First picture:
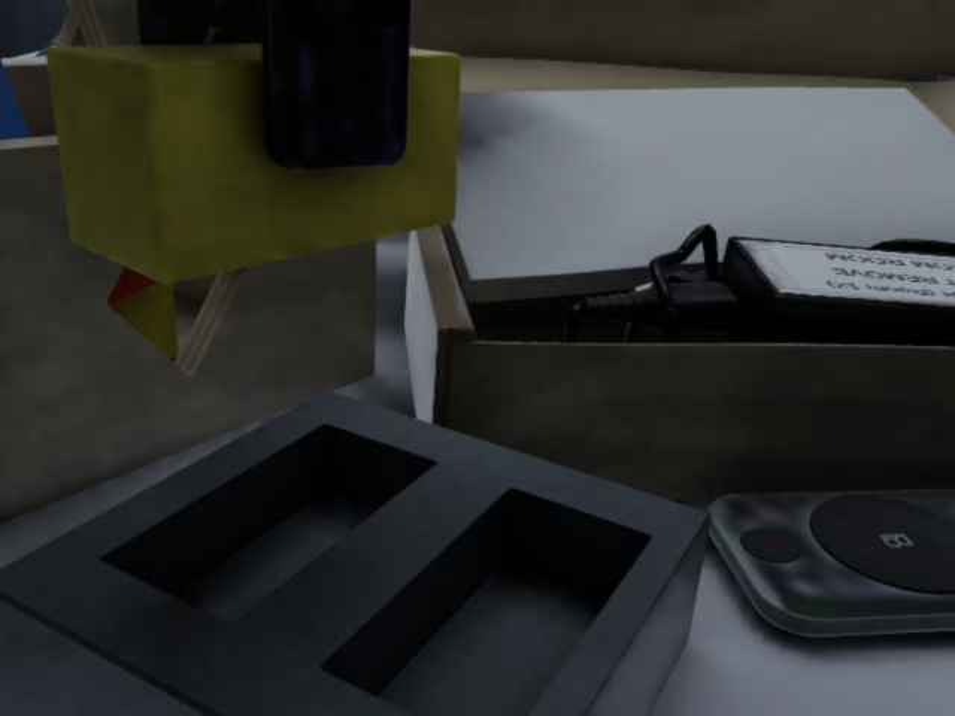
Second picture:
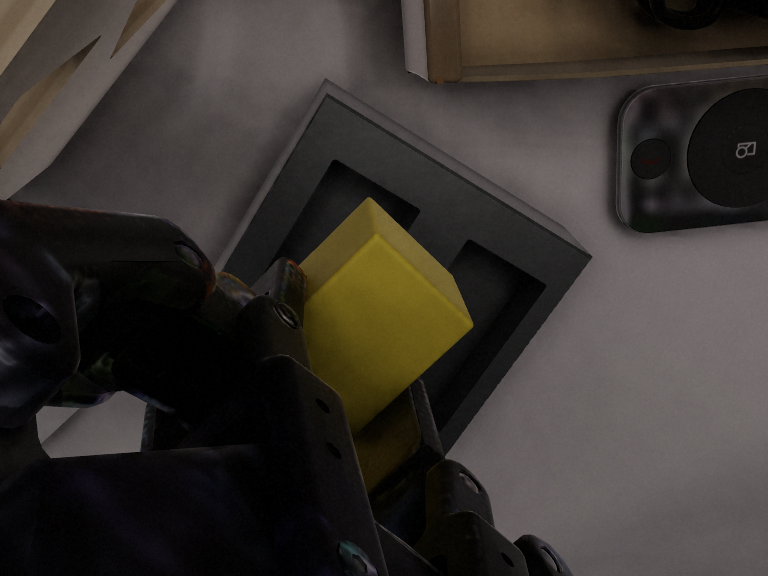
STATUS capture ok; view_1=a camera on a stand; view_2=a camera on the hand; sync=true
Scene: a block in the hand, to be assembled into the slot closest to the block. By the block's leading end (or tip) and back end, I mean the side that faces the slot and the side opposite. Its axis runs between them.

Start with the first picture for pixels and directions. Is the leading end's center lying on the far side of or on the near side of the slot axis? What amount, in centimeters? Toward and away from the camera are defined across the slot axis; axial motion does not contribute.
0.6 cm to the far side
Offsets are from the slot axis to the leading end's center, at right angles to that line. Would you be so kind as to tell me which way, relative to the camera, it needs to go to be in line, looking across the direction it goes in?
Toward the camera
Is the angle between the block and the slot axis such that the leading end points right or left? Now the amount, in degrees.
0 deg
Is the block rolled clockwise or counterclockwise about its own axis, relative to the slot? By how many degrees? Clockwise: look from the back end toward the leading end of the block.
13 deg clockwise
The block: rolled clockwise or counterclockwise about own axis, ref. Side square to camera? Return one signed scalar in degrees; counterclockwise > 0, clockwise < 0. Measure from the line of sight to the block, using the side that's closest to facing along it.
35
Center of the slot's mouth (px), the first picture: [286, 505]
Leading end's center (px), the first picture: [278, 232]
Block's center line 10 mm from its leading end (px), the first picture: [275, 172]
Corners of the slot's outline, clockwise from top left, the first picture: [97, 558], [324, 423], [438, 462], [230, 624]
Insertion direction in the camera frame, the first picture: [-0.05, 0.92, 0.40]
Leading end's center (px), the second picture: [324, 321]
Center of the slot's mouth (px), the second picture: [324, 269]
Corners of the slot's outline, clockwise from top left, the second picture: [333, 158], [421, 210], [316, 369], [231, 325]
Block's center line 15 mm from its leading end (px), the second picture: [324, 349]
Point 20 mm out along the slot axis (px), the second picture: [326, 294]
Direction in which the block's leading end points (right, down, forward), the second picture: [-0.07, -0.36, 0.93]
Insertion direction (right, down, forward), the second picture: [-0.08, -0.37, 0.93]
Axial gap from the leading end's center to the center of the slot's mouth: 5.0 cm
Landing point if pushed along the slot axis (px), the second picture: [321, 251]
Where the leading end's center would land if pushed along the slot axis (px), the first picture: [286, 489]
